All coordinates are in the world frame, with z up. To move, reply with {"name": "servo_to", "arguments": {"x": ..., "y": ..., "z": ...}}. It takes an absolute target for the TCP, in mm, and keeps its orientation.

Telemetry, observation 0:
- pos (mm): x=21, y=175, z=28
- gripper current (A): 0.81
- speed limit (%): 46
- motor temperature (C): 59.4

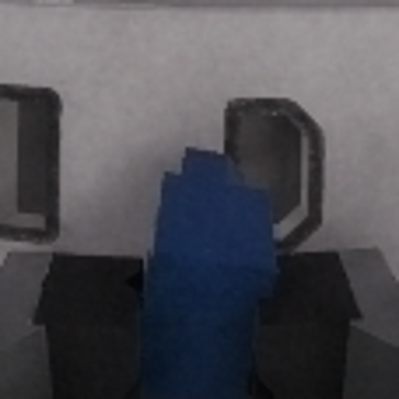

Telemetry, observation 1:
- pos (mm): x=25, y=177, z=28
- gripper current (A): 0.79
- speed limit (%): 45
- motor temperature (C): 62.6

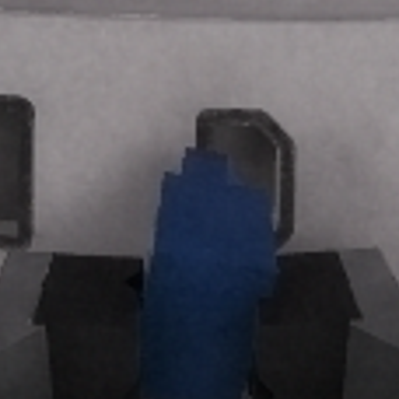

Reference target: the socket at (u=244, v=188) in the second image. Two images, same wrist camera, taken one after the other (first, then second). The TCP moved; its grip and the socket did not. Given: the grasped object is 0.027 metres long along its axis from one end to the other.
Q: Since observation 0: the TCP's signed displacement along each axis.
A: x=4, y=2, z=0
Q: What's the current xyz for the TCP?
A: x=25, y=177, z=28
